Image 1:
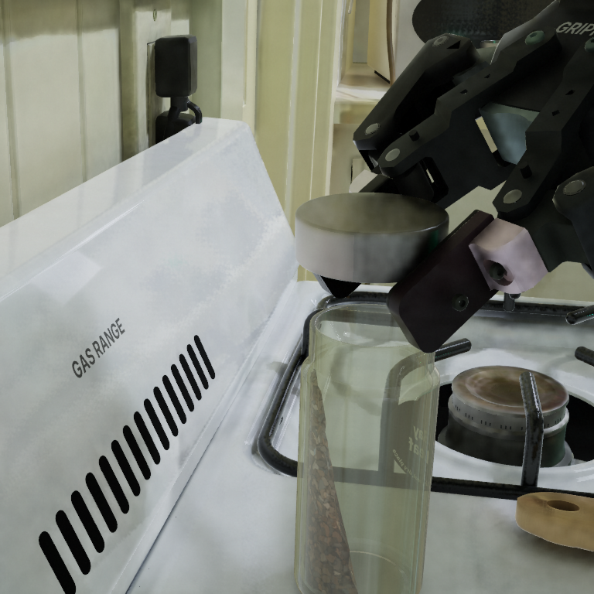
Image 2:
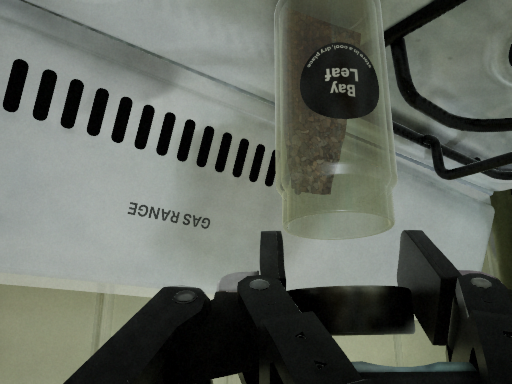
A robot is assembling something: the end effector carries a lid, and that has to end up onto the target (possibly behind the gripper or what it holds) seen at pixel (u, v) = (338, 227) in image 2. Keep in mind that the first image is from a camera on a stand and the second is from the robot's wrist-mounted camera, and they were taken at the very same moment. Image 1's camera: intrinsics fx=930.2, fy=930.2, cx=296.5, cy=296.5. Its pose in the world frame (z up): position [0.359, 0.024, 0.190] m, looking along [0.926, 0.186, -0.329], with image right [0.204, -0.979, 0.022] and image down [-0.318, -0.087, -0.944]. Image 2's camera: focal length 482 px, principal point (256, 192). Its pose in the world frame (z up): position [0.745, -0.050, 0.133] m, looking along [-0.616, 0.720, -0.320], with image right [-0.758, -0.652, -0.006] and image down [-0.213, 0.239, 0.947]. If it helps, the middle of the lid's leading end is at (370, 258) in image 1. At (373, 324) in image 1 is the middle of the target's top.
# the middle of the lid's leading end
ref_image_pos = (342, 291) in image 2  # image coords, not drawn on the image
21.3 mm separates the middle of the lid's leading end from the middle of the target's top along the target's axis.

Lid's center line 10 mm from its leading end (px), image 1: (371, 224)
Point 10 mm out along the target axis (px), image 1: (374, 292)
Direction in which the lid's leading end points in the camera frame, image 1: [0.00, 0.93, 0.36]
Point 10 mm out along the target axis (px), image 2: (339, 256)
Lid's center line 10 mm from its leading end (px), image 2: (345, 322)
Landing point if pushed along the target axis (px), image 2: (339, 229)
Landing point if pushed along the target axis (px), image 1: (366, 326)

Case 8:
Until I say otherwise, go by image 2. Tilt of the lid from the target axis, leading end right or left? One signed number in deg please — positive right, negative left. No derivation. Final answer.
-1.0

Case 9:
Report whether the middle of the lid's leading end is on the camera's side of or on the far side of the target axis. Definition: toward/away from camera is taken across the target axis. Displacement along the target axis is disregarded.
Far side

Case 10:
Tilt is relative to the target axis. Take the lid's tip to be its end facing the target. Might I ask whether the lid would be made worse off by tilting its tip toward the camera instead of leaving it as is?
Yes

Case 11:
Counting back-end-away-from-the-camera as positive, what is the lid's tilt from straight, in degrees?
2.1 degrees
